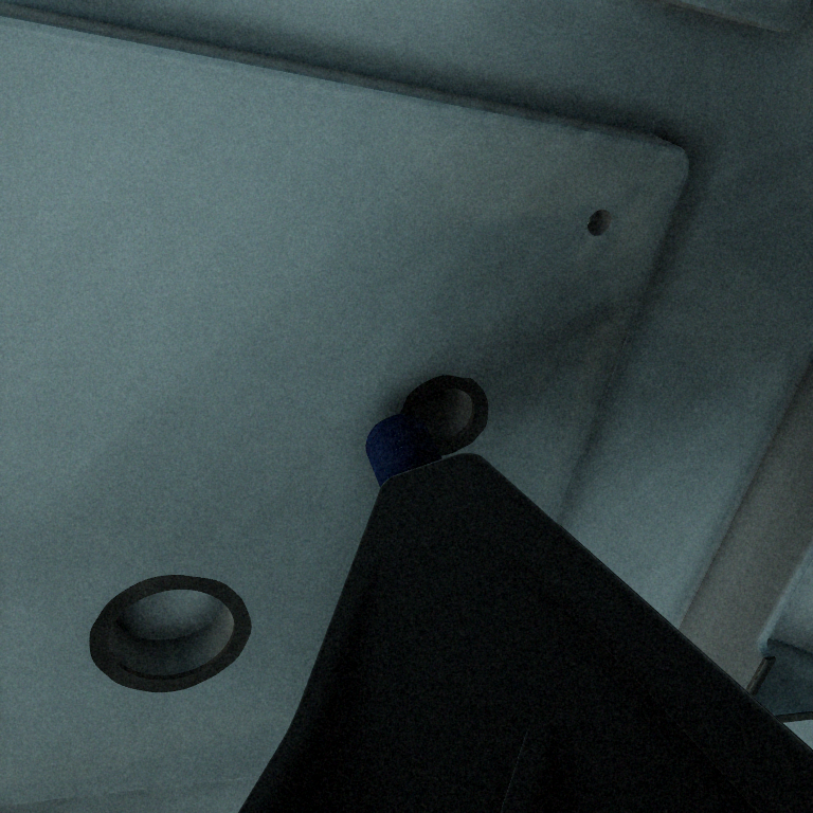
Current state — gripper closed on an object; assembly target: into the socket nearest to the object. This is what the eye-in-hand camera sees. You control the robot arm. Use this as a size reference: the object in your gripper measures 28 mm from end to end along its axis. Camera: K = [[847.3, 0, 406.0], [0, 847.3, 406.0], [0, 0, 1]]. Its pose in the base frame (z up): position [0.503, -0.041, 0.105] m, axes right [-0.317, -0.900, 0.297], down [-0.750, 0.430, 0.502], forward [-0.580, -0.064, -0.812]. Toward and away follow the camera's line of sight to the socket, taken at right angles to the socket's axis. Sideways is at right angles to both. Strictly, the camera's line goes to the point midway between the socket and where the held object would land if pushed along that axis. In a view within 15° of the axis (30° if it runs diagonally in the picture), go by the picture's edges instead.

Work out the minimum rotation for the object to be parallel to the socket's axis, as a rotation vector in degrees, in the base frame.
[3, -1, 0]

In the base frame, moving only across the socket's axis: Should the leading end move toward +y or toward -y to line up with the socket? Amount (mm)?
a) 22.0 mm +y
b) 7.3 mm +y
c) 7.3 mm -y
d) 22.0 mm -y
c

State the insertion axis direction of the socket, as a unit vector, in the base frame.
[0.00, 0.00, -1.00]

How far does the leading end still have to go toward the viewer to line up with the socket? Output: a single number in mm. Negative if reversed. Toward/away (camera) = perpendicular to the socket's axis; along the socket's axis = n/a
-4.8

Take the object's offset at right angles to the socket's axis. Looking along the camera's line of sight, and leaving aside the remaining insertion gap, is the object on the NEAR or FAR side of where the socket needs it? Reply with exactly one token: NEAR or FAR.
NEAR

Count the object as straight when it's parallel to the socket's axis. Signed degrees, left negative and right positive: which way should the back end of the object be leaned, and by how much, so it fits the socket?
+3°

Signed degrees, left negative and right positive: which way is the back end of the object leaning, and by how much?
-3°
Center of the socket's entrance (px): [444, 417]
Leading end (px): [396, 439]
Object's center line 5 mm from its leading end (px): [405, 462]
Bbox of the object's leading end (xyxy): [363, 411, 427, 466]
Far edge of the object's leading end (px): [410, 461]
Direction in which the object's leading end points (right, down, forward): [-0.25, -0.52, 0.82]

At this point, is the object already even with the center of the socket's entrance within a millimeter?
No
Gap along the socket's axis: 5.1 mm
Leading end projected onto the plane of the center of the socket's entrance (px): [384, 418]
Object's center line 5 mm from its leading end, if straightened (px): [407, 461]
